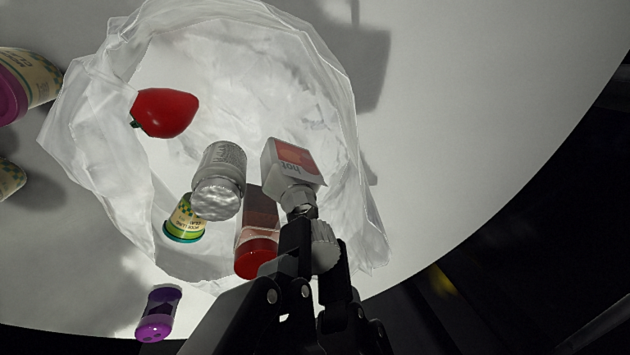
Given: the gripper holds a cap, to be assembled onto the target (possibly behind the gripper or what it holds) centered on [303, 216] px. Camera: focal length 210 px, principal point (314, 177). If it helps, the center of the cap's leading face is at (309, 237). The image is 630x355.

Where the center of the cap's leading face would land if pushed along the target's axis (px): (301, 211)
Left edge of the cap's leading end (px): (285, 244)
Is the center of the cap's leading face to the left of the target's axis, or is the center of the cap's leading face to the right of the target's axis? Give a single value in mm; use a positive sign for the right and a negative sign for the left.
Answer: -0.1
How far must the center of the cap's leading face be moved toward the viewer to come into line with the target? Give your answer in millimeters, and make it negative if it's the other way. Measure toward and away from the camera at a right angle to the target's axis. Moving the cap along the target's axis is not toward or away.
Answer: -5.3
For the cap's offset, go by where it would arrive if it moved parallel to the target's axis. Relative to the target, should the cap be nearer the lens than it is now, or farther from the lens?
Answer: Farther
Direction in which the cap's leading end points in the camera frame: [-0.24, -0.50, 0.83]
